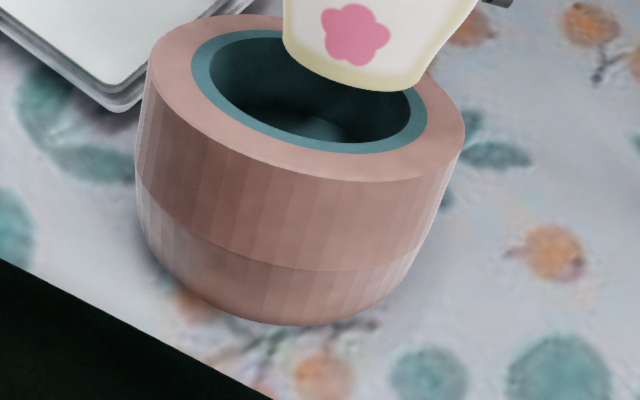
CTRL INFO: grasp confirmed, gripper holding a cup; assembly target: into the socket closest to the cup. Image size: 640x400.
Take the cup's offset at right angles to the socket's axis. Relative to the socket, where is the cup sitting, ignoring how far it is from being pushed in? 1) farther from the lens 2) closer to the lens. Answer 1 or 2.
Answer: 1
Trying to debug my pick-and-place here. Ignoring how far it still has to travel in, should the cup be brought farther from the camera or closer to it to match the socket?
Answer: Closer
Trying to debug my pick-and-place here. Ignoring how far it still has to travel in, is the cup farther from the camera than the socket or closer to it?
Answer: Farther
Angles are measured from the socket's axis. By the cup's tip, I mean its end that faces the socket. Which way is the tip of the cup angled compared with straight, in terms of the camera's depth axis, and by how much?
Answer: Toward the camera, 3°
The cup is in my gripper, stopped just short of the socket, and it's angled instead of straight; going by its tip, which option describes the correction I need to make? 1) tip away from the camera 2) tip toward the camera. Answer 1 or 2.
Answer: 1
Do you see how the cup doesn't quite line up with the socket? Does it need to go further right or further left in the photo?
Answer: It needs to go further left.
